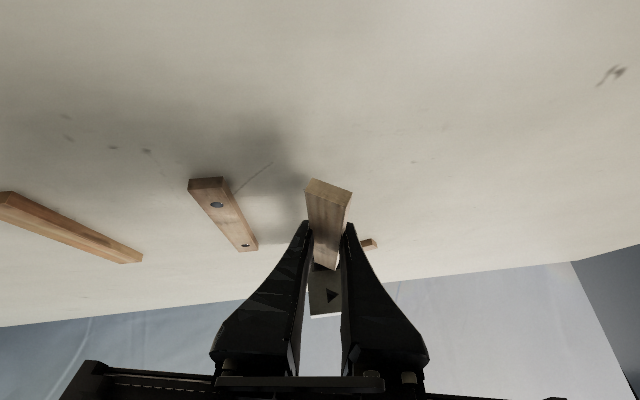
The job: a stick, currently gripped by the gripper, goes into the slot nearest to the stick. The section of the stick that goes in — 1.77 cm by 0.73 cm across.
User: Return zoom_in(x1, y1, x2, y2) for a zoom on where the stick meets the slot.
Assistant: zoom_in(270, 220, 370, 320)
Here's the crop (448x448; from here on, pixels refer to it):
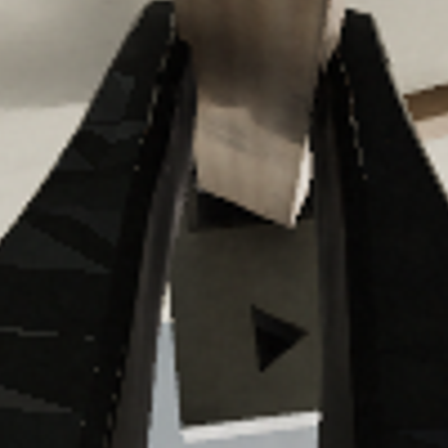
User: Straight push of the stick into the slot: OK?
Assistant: Not yet. Roll the stick 31° counterclockwise, as seen from its rear end. Then push it straight in.
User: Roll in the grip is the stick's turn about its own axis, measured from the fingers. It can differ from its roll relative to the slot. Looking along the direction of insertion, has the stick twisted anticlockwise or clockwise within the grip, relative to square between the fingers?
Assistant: clockwise
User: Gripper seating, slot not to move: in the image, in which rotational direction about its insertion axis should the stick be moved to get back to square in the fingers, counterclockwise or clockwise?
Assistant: Counterclockwise
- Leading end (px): [252, 188]
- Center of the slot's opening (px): [254, 189]
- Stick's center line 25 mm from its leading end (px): [253, 148]
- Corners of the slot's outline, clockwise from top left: [193, 167], [308, 154], [316, 211], [199, 225]
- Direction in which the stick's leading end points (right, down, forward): [0.01, 0.47, 0.88]
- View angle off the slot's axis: 14°
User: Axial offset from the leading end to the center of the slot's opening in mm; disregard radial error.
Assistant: Hard to tell from nearly end-on: probably 0 to 7 mm. A look from the side would settle it.
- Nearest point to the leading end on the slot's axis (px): [254, 188]
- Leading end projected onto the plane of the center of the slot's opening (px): [252, 189]
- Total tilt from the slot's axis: 1°
